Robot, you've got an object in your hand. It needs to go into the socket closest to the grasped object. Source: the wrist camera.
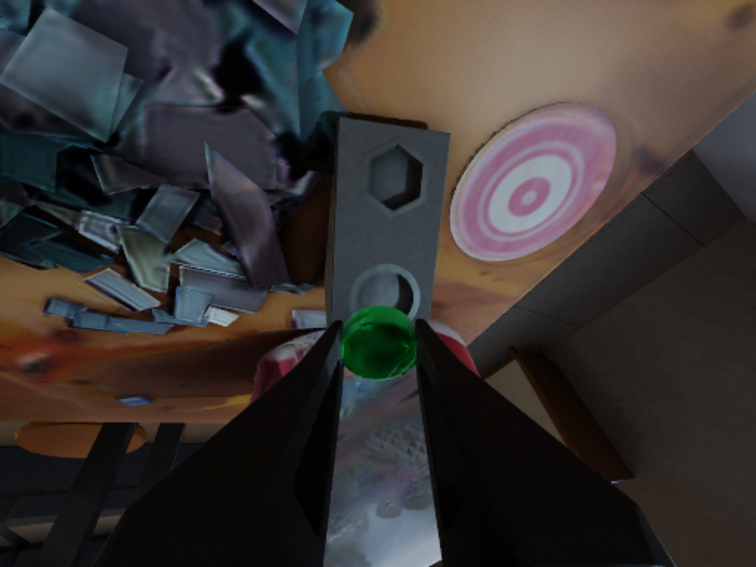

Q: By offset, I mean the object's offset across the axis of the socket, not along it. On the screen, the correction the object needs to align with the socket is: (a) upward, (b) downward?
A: (a) upward
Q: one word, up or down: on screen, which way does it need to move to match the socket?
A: up
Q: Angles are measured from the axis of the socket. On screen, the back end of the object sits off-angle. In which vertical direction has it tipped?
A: Down
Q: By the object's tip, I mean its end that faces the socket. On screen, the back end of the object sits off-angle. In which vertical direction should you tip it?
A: Up
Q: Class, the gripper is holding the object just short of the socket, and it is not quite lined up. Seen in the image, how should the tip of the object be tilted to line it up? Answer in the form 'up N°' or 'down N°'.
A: down 17°
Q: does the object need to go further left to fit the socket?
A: no
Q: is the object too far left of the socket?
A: yes
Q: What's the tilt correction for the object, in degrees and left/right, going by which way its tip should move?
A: 10° left
